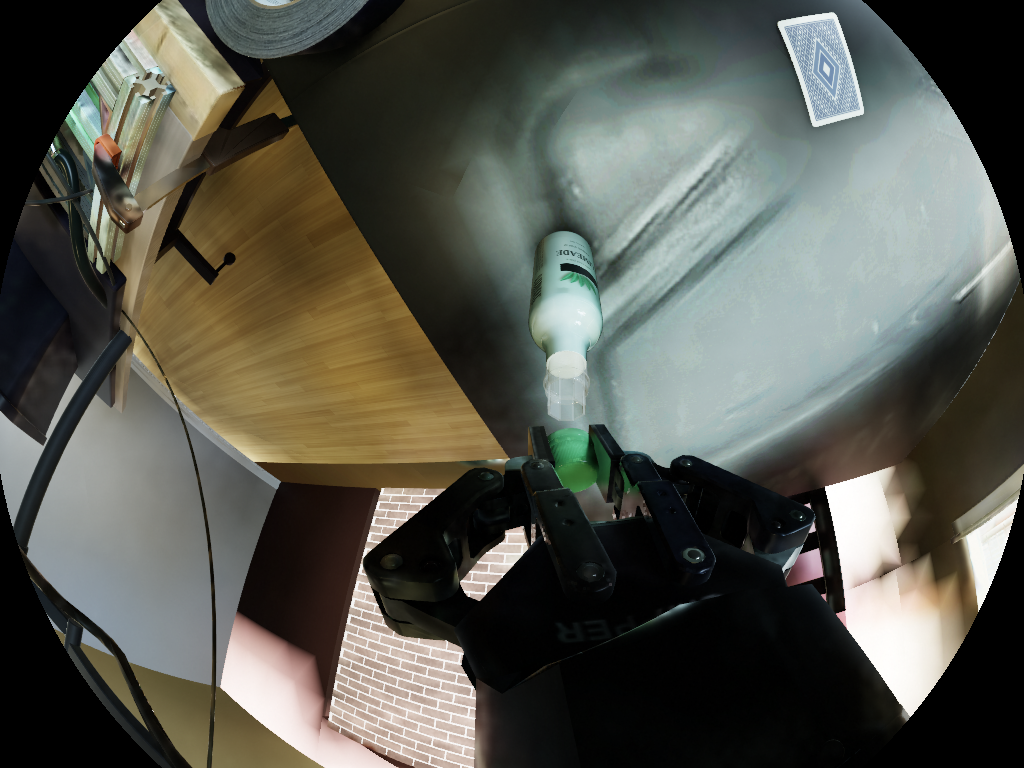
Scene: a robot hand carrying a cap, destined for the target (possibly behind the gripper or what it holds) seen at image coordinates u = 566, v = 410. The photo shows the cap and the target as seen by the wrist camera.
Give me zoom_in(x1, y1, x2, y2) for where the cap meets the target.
zoom_in(510, 370, 640, 500)
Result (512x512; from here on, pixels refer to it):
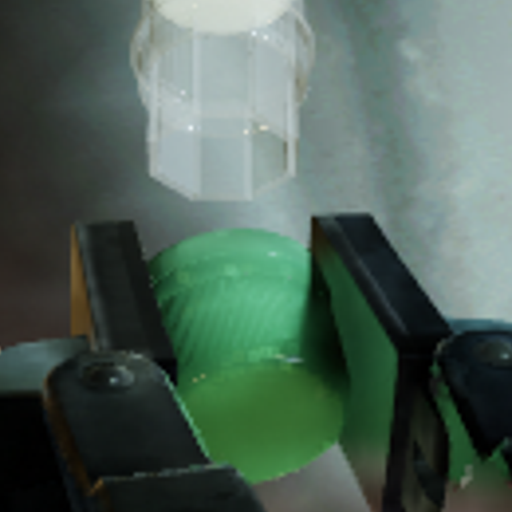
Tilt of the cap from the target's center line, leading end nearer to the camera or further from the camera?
further
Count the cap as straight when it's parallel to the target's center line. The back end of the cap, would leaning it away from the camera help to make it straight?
Yes
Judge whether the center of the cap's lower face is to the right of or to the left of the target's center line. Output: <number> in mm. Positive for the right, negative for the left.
0
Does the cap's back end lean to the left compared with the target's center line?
no
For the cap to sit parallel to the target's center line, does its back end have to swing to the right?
no
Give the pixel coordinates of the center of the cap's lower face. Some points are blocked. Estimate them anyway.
(222, 299)
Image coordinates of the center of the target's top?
(222, 157)
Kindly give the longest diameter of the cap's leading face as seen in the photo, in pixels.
208
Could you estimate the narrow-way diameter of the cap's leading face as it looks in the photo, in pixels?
133
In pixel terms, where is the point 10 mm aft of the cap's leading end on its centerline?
(236, 363)
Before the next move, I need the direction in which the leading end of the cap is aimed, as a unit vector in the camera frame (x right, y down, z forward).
[-0.06, -0.62, 0.78]
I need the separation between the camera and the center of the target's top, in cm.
18.4 cm
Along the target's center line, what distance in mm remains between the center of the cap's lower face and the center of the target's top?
22 mm
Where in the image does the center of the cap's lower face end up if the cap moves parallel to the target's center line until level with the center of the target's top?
(223, 156)
